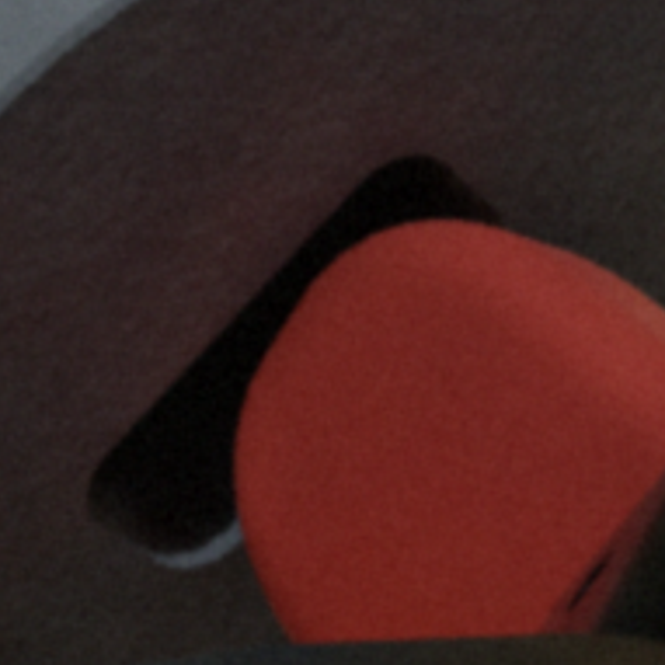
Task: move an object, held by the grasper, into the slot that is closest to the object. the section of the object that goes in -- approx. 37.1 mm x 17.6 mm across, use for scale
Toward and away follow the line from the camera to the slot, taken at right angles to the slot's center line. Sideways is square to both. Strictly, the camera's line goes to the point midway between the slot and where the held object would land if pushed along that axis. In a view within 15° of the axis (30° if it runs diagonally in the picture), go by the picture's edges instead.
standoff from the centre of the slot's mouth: 0.5 mm
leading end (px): (341,339)
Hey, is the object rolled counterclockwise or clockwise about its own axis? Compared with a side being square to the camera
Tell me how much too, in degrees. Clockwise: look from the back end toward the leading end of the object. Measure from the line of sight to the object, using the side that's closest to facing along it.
counterclockwise, 21°
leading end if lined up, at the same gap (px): (301,373)
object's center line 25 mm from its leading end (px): (525,534)
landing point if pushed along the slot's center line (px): (338,336)
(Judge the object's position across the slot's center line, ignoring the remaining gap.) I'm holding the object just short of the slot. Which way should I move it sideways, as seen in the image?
Left.
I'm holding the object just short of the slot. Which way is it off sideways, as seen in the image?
Right.
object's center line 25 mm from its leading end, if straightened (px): (523,534)
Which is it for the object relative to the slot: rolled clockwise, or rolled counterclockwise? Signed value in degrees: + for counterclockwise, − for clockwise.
16
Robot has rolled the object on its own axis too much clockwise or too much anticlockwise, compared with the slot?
anticlockwise
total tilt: 1°
